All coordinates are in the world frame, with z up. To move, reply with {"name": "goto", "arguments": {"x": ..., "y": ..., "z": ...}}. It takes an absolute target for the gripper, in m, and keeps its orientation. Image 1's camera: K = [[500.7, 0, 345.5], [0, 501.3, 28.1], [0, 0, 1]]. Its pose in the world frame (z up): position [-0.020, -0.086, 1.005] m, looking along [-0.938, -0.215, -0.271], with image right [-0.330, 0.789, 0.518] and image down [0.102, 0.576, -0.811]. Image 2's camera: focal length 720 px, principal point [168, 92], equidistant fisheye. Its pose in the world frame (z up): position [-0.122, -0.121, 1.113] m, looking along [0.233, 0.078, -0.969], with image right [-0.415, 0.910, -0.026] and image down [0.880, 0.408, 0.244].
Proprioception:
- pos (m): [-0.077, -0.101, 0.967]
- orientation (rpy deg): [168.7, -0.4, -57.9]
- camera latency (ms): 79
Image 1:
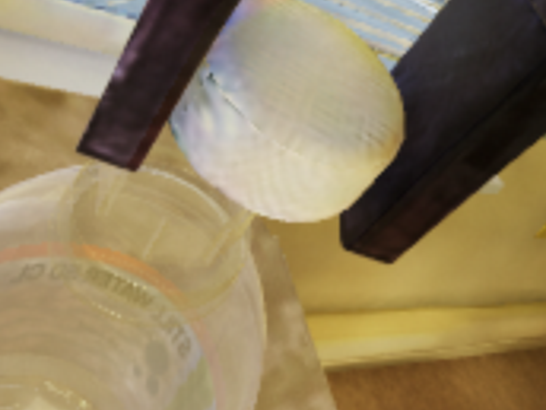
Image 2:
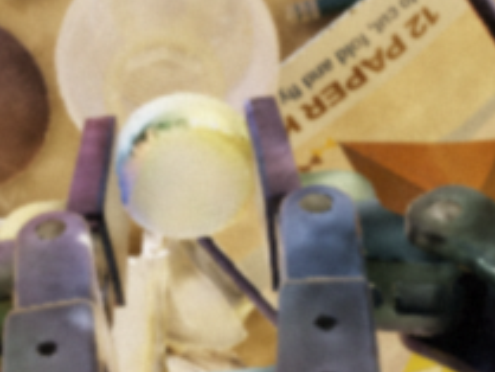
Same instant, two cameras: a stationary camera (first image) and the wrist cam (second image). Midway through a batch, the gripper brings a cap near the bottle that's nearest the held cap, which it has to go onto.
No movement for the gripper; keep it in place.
{"name": "goto", "arguments": {"x": -0.077, "y": -0.101, "z": 0.967}}

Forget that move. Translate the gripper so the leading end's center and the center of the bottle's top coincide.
{"name": "goto", "arguments": {"x": -0.081, "y": -0.109, "z": 0.950}}
